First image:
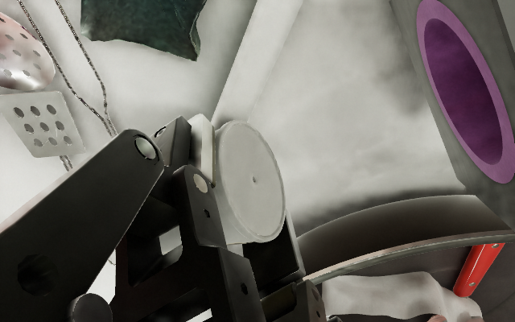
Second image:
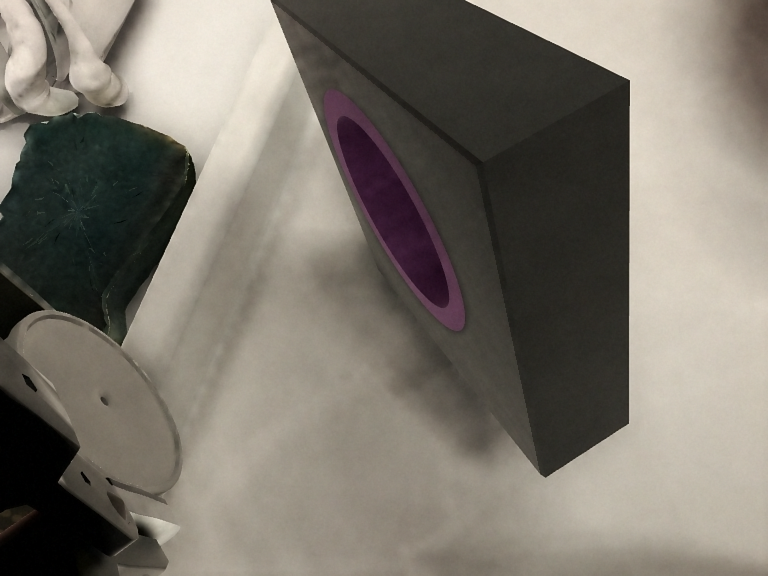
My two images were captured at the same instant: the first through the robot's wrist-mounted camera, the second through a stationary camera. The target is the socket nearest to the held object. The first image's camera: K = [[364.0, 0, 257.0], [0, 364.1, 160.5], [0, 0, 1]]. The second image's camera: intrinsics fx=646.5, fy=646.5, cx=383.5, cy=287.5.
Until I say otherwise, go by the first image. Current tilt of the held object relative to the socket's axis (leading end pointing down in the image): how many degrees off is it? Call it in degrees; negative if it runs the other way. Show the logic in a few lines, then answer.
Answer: Leading end at (256, 178)
10 mm back along its center line: (234, 185)
If it were straight, that would be at (233, 188)
The difference has a component of 2.3 px up in the image
At about 2.65 px/mm, that's 2.3 / 2.65 = 0.9 mm
Its back end leans asin(0.9 / 10) = 5° that way, so its leading end points down in the image
So: 5

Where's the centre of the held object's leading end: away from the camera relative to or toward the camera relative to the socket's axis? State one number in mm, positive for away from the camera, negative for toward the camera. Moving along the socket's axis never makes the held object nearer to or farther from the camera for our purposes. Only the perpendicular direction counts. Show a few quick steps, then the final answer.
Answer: The first image: leading end at (256, 178), socket at (458, 92)
The second image: leading end at (109, 397), socket at (390, 215)
Let g be the gap along the axis, d the offset away from the first image's camera, and s the offset downward in the first image
s ≈ 0.4 mm
In the first image it looks 69.8 mm out along the axis: 0.97 g + 0.25 d = 69.8
In the second image it looks 4.5 mm across the axis (down is positive): 0.89 d + 0.45 s = 4.5
Solving: g = 70.7 mm, d = 4.9 mm
So: 4.9

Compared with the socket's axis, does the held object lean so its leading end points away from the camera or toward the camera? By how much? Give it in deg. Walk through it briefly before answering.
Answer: If it were straight, the held object would be seen about 107° from end-on
It's seen about 117° from end-on
Its back end leans 117 - 107 = 10° away from the camera, so its leading end points toward the camera
So: toward, 10°

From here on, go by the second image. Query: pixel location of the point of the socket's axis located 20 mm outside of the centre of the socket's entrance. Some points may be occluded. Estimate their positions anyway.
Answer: (311, 259)

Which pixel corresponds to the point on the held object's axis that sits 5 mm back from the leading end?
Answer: (90, 411)

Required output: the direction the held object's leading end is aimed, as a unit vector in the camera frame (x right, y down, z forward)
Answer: [0.80, -0.59, -0.03]

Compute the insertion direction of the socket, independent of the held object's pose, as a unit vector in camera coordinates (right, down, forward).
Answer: [0.86, -0.49, 0.14]

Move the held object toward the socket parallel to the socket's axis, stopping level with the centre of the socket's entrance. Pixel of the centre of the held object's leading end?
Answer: (399, 233)

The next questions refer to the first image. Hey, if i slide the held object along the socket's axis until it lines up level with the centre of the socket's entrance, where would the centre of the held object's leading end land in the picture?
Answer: (454, 95)
